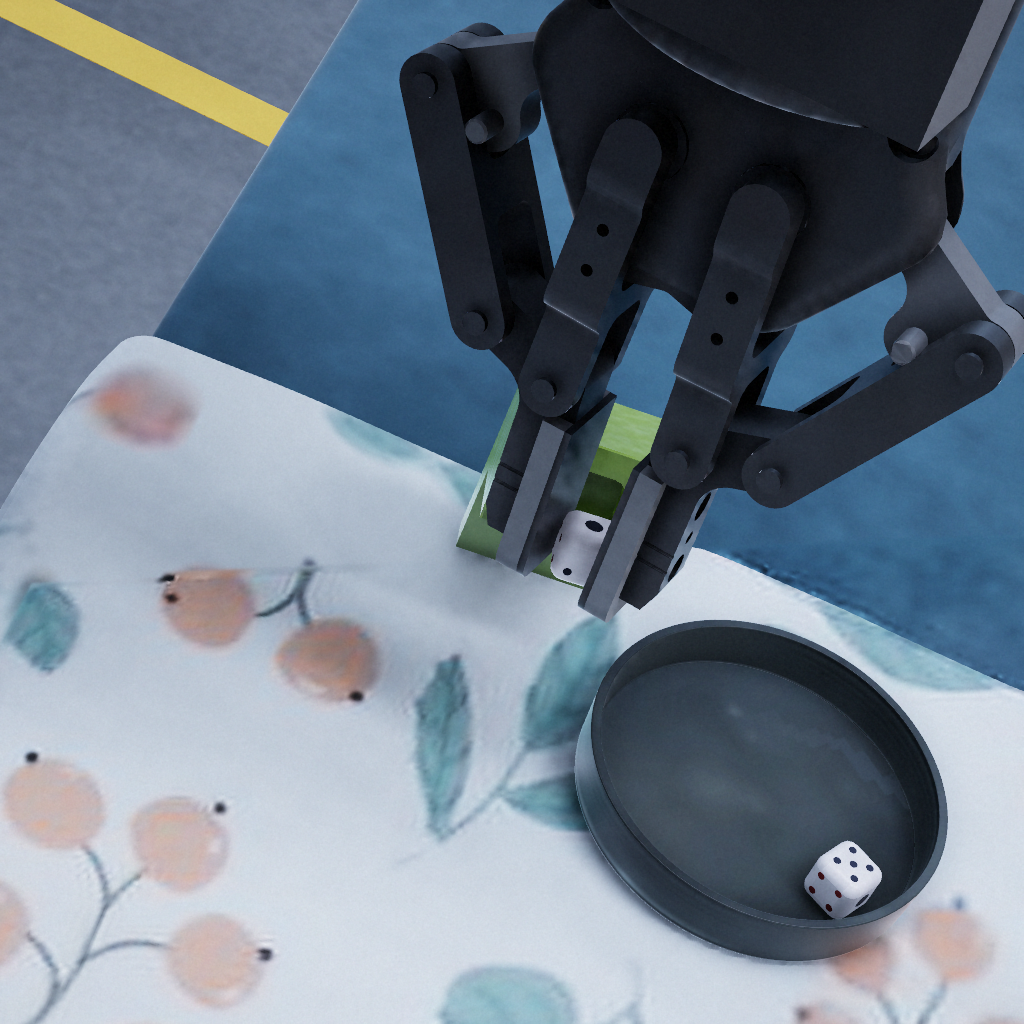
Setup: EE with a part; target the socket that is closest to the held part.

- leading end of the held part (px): (585, 533)
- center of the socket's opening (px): (587, 501)
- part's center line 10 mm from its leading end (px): (584, 559)
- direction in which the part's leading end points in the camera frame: [0.06, -0.52, 0.85]
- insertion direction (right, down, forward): [0.07, -0.43, 0.90]
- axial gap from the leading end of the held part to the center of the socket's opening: 20.8 mm
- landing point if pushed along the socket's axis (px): (589, 491)
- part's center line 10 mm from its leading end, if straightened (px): (584, 555)
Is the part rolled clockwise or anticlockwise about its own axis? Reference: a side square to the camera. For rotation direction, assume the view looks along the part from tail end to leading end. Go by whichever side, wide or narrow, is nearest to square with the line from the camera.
clockwise
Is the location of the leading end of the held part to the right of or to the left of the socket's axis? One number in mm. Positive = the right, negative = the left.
0.3
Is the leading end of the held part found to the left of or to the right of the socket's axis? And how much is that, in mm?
0.3 mm right
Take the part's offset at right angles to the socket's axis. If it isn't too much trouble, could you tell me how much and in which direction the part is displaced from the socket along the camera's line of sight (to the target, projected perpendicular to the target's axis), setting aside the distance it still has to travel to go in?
2.5 mm toward the camera
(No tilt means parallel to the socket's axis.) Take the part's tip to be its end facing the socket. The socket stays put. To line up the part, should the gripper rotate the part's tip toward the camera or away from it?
Rotate the tip 6° away from the camera.
